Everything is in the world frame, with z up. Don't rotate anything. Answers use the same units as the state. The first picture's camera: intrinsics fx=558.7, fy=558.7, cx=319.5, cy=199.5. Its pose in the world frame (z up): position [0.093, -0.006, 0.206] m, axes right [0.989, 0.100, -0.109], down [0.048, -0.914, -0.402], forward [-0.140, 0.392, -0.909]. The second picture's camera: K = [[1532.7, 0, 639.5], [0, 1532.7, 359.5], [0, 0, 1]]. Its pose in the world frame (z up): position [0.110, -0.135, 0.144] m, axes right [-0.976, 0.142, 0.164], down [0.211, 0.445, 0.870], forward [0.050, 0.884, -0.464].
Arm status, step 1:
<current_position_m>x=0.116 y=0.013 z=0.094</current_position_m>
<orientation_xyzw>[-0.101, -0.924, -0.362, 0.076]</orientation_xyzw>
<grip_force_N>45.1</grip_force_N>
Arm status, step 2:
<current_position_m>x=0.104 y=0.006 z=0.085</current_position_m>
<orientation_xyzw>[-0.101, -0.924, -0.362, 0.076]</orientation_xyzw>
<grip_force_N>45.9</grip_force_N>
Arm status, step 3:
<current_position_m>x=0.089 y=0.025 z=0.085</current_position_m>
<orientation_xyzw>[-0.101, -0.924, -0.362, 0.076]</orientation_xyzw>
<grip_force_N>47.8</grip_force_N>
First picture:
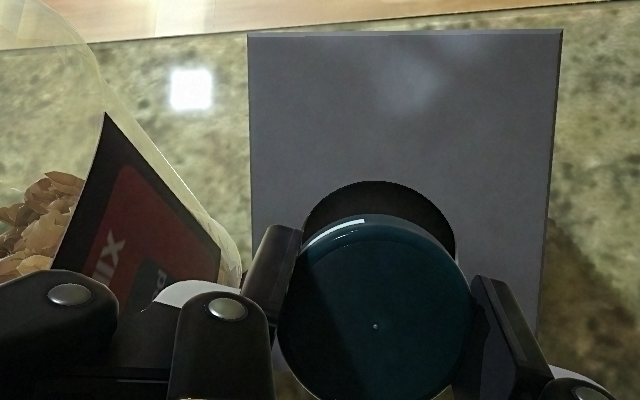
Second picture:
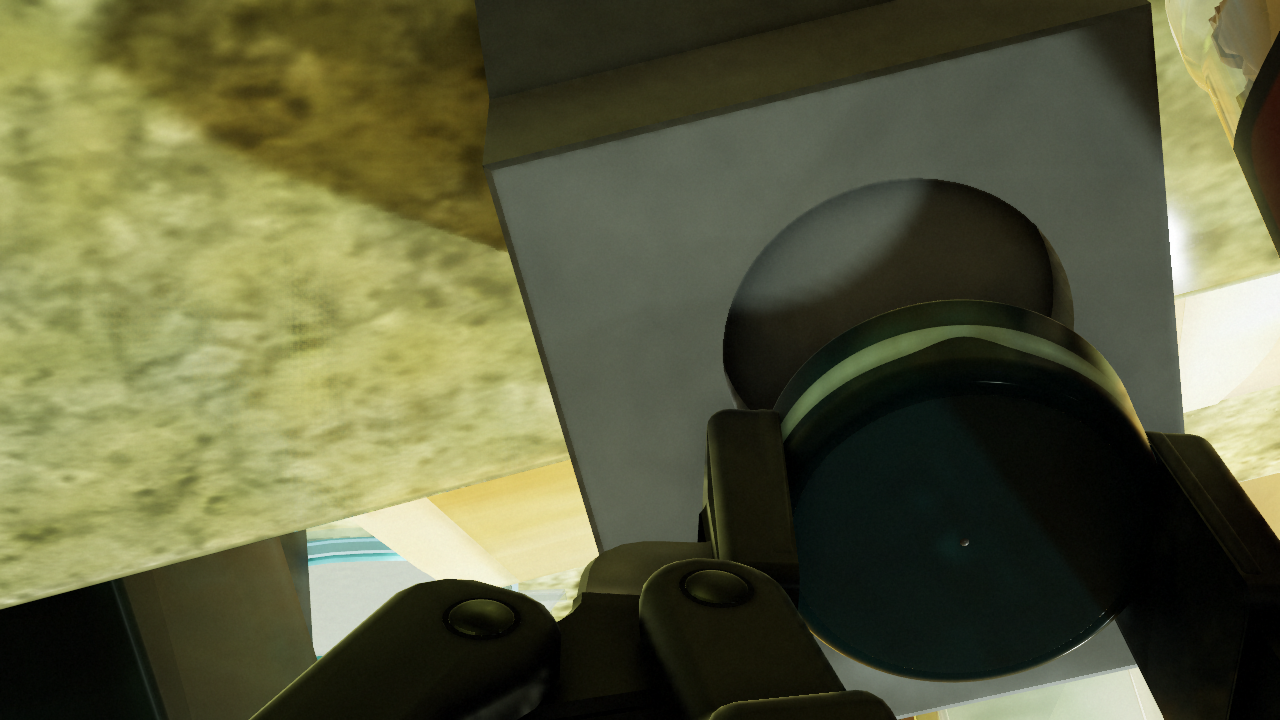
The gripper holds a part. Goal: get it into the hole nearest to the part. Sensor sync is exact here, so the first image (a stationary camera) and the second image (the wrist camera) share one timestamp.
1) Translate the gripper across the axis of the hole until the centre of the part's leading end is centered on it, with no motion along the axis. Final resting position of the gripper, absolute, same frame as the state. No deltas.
x=0.088 y=0.025 z=0.085
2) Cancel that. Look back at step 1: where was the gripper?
x=0.116 y=0.013 z=0.094
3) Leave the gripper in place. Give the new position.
x=0.089 y=0.025 z=0.085
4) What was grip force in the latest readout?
47.8 N
